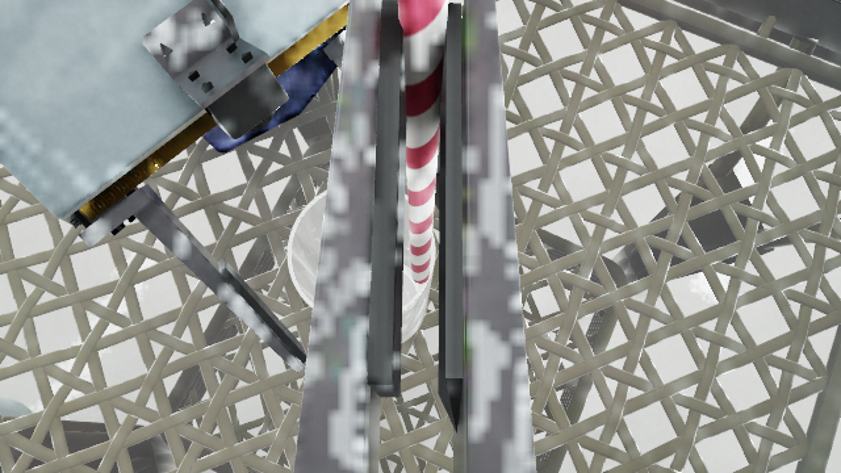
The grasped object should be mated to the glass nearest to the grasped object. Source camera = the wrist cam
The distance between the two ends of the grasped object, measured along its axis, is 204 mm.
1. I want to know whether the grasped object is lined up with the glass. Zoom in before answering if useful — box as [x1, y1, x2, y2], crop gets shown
[180, 23, 630, 473]
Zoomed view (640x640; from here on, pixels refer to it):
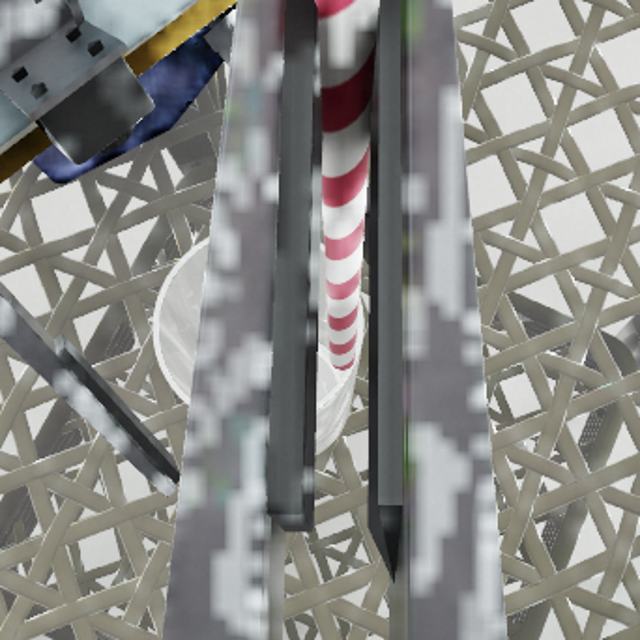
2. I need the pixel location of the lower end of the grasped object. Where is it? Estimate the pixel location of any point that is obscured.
[342, 358]
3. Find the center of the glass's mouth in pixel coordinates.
[258, 323]
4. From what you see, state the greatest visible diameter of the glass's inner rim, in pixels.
200 px
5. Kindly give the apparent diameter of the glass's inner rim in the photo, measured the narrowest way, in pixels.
190 px
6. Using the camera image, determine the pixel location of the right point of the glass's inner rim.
[358, 323]
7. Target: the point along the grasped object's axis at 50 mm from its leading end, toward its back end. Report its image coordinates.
[343, 305]
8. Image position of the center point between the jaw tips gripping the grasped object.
[345, 45]
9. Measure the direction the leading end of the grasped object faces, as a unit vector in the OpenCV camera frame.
[0.00, 0.28, 0.96]
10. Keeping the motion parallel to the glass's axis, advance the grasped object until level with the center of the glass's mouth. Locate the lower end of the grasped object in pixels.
[342, 363]
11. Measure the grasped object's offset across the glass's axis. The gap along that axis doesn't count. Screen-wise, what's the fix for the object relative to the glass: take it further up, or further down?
Take it further up on the screen.
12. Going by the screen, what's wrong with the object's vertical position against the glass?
It's low
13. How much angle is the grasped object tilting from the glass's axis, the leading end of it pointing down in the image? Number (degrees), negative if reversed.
1
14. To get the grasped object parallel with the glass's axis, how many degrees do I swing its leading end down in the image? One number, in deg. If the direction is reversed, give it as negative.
-1
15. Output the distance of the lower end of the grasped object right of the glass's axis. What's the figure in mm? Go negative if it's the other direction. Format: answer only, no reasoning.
23.0
